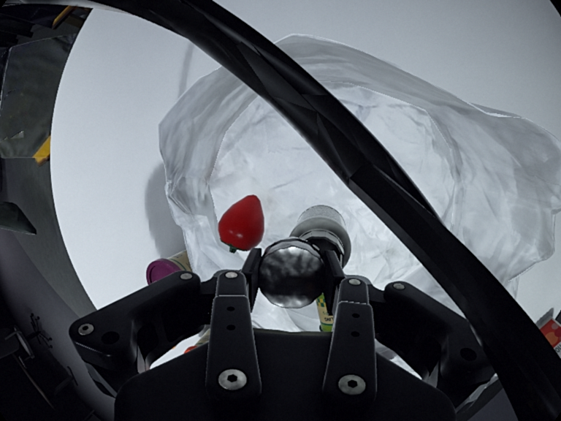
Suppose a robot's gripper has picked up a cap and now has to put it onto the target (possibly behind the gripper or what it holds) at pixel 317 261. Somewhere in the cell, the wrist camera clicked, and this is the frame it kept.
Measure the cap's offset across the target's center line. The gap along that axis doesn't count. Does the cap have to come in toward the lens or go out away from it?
in
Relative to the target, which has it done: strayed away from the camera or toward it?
away
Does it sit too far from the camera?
Yes.
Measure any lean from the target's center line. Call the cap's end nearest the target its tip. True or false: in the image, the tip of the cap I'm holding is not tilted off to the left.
False
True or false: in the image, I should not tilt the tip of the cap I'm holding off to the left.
True
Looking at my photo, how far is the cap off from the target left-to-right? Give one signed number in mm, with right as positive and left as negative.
-14.3 mm
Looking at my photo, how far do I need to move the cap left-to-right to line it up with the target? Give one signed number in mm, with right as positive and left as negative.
+14.3 mm
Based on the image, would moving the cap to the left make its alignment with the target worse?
Yes
